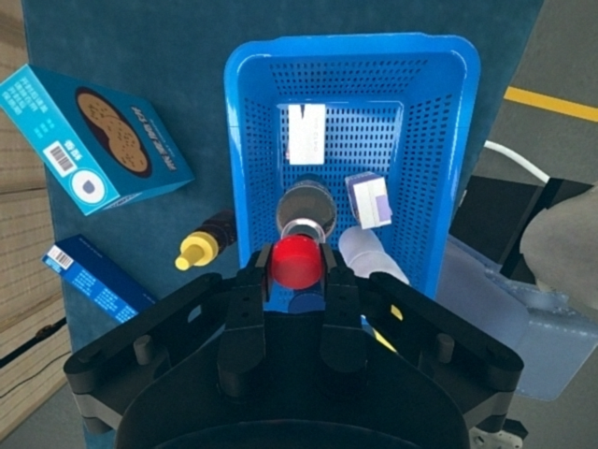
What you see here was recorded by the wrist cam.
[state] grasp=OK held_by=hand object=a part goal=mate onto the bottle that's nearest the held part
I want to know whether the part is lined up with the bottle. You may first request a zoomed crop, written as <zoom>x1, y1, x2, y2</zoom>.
<zoom>250, 210, 350, 310</zoom>
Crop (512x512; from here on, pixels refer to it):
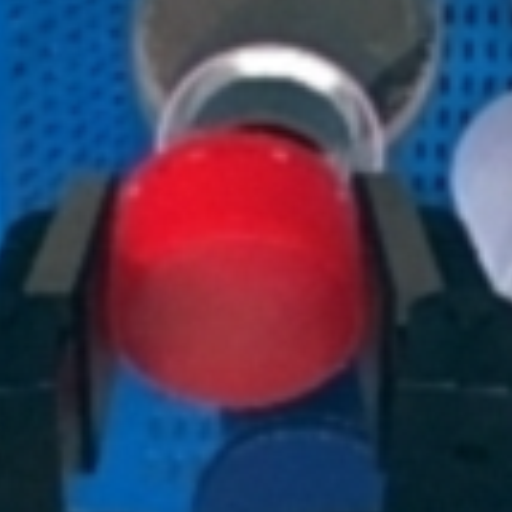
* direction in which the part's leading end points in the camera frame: [-0.01, -0.54, 0.84]
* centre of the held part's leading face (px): (236, 229)
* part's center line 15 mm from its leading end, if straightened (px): (225, 285)
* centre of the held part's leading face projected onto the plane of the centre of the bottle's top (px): (241, 200)
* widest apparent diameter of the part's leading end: 243 px
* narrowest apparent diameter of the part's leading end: 187 px
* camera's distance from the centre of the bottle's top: 16.0 cm
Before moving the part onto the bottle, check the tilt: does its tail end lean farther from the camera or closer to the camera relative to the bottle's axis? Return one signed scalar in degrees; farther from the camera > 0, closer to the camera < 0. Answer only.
14
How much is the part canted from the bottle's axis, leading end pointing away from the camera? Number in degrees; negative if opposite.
-14
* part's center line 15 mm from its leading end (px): (236, 313)
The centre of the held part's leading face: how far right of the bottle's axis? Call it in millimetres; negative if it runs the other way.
-2.8
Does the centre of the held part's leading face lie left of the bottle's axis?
yes
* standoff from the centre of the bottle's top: 9.1 mm
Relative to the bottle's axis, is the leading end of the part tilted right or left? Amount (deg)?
left, 7°
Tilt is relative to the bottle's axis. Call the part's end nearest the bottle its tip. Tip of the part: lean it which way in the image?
Right
